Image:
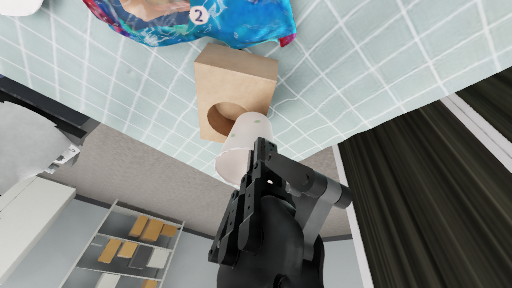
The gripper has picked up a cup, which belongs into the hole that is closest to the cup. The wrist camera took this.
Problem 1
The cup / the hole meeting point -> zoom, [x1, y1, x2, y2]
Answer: [170, 50, 320, 200]
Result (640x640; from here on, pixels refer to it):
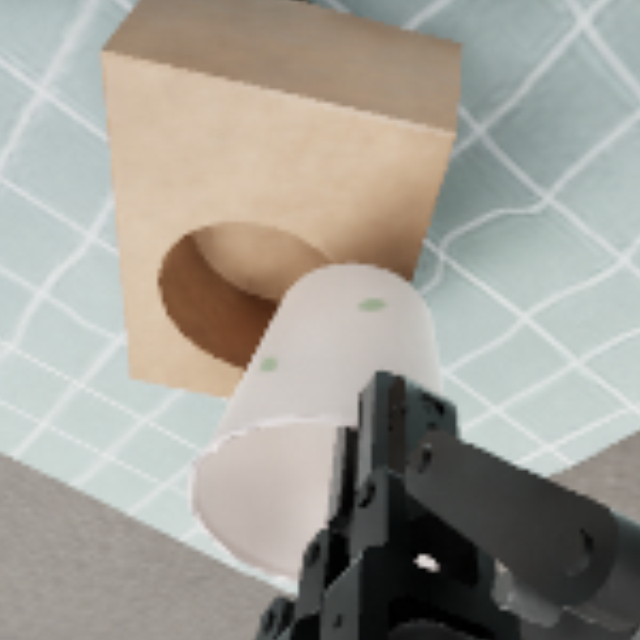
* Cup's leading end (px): (356, 325)
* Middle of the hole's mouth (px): (256, 305)
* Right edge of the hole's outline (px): (352, 329)
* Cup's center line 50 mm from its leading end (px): (338, 436)
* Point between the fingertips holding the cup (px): (393, 427)
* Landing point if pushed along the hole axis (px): (356, 321)
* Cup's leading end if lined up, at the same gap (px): (255, 308)
